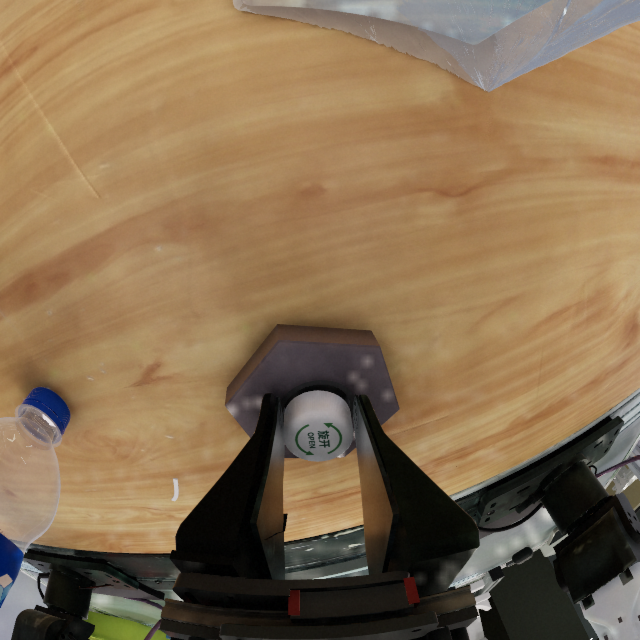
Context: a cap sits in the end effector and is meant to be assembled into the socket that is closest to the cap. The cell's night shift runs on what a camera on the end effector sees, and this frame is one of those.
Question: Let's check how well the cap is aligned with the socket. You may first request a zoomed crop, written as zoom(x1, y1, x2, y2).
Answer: zoom(250, 340, 370, 460)
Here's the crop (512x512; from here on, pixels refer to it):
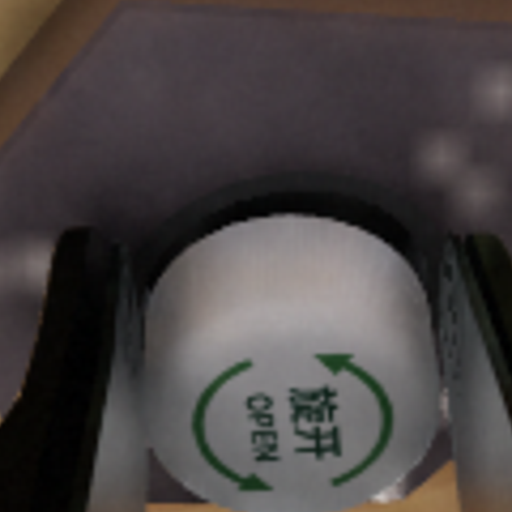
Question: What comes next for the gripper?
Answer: Tilt the cap's back end 5 degrees right and 7 degrees farther from the camera, pivoting on its leading end. Shift the cap 0.5 mm right. Then push it straight in.
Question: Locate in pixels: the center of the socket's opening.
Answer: (286, 300)
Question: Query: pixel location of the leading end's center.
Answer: (287, 329)
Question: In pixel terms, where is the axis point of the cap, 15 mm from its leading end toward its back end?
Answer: (292, 424)
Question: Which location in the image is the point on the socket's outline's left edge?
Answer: (146, 327)
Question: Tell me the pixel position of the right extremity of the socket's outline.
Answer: (427, 271)
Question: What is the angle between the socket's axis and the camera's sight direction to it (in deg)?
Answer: 45 degrees
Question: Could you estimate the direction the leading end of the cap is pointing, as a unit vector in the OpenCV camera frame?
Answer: [-0.04, -0.38, 0.93]
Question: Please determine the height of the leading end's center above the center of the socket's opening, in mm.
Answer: 4.7 mm
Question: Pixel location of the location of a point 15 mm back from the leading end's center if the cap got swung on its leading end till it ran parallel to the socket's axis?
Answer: (309, 434)
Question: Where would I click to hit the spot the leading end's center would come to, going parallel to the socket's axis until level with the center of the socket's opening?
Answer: (281, 299)
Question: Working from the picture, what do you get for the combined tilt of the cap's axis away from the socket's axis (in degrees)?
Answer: 9 degrees
